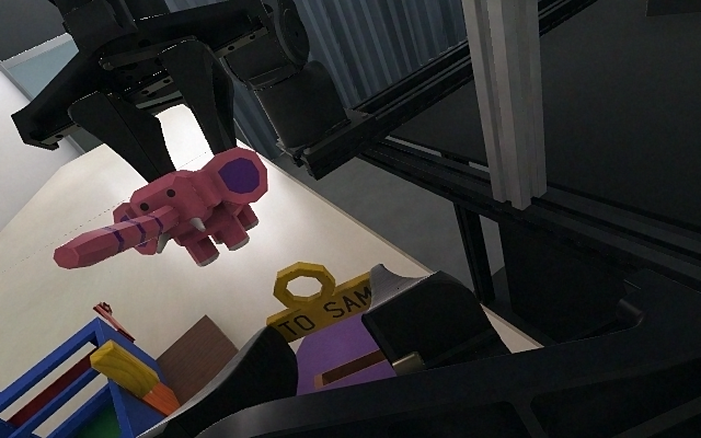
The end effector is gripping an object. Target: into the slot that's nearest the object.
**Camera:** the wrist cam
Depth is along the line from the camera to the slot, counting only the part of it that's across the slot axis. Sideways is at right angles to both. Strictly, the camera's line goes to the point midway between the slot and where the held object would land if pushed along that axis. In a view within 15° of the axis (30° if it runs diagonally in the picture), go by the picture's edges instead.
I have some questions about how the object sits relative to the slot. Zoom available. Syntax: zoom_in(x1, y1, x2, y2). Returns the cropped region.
zoom_in(240, 200, 460, 420)
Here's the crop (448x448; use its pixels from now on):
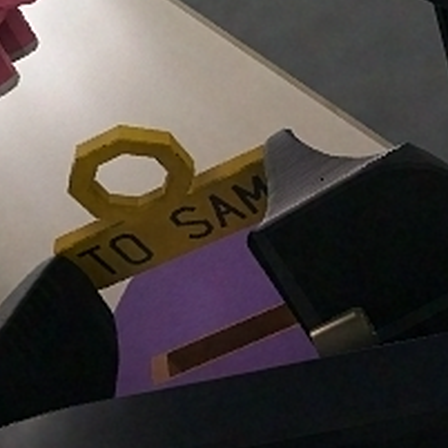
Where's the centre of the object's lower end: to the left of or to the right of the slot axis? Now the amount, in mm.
3.6 mm left
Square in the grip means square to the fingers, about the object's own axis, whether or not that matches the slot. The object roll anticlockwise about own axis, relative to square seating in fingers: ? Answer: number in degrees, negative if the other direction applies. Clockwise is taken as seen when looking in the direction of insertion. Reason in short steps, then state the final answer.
Across its bottom, its midline runs from x=99, y=284 to x=300, y=197
Square in the fingers, that would run from x=99, y=296 to x=296, y=186
So it's rolled about 7° clockwise
Final answer: -7
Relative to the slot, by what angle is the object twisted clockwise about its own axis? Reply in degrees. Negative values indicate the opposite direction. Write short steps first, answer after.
Across its bottom, its midline runs from x=99, y=284 to x=300, y=197
Matched to the slot, that would run from x=99, y=294 to x=297, y=188
So it's rolled about 6° clockwise
Final answer: 6
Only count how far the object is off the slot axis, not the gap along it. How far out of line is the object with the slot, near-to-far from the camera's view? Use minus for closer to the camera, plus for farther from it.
+6.4 mm
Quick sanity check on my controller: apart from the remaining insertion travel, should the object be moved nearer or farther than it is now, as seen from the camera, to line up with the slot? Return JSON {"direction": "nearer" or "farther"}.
{"direction": "nearer"}
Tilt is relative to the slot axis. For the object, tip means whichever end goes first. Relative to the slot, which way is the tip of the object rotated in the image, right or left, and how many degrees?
Right, 7 degrees
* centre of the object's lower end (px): x=196, y=242
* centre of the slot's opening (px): x=269, y=322
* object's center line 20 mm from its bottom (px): x=146, y=191
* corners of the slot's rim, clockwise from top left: x=166, y=353, x=368, y=267, x=378, y=289, x=169, y=378
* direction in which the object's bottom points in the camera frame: [0.47, 0.67, 0.57]
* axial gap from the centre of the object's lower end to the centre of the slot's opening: 28.3 mm
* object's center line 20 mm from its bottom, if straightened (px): x=156, y=183
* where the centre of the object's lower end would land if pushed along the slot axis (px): x=244, y=312
